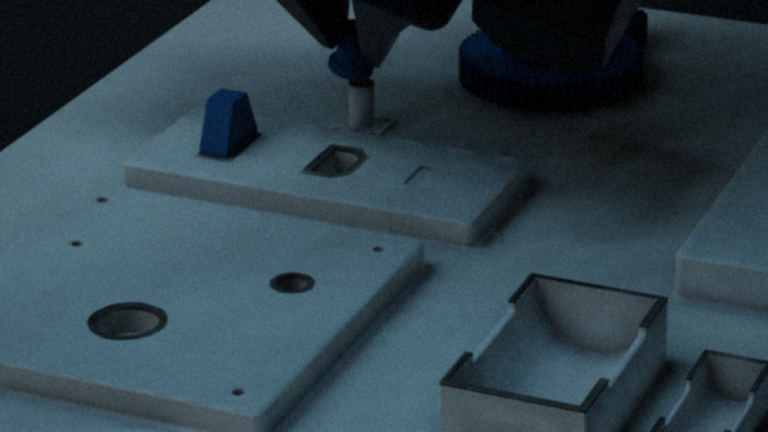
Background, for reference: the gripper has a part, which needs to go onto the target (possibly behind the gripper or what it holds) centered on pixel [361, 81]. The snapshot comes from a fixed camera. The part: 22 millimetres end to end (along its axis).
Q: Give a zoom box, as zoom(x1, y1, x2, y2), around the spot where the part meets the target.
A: zoom(300, 0, 400, 100)
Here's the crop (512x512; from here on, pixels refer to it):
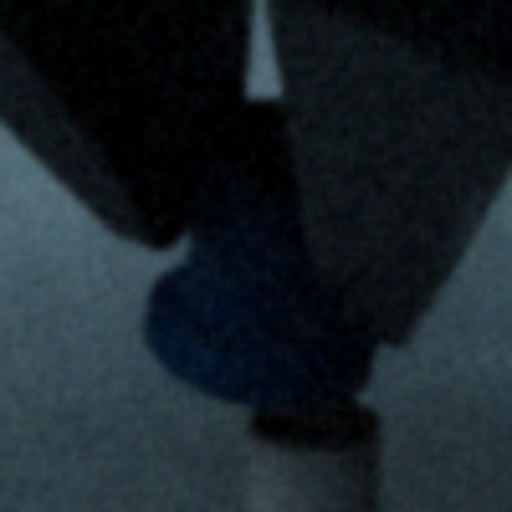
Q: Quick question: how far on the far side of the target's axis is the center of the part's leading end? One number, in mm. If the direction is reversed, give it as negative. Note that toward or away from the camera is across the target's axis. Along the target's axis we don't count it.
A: +1
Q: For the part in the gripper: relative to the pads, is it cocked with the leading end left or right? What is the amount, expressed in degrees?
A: 0 degrees
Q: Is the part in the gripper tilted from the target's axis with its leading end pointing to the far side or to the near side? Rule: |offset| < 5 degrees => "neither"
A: far side
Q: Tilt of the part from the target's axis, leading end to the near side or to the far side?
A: far side
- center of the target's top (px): (314,418)
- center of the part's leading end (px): (254,357)
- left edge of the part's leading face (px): (140,336)
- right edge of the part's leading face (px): (369,378)
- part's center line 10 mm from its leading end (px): (287,219)
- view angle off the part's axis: 63 degrees
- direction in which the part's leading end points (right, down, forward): [-0.21, 0.84, 0.51]
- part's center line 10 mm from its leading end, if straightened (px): (251,209)
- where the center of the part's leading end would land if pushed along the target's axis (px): (256,411)
